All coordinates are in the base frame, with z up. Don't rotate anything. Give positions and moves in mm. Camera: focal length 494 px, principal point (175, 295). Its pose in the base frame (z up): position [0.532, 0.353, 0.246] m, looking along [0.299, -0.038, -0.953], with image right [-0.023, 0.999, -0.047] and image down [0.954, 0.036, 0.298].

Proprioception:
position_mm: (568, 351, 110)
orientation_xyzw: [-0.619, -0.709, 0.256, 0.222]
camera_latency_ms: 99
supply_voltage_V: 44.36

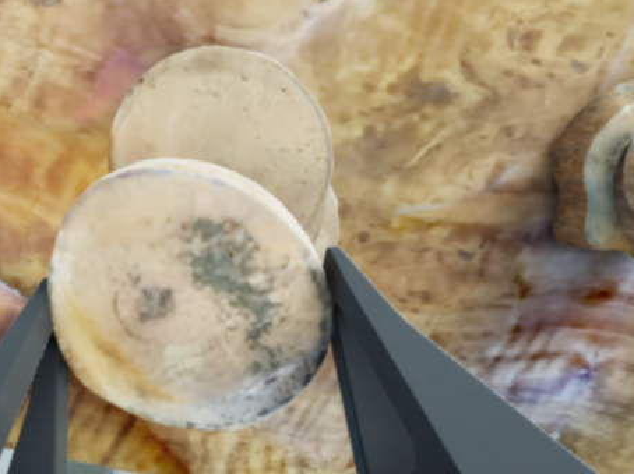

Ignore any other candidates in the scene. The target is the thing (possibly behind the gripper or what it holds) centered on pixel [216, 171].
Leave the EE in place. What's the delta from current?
(0, 0, 0)

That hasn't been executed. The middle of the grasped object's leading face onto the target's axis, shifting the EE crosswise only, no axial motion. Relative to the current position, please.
(-32, 5, 0)
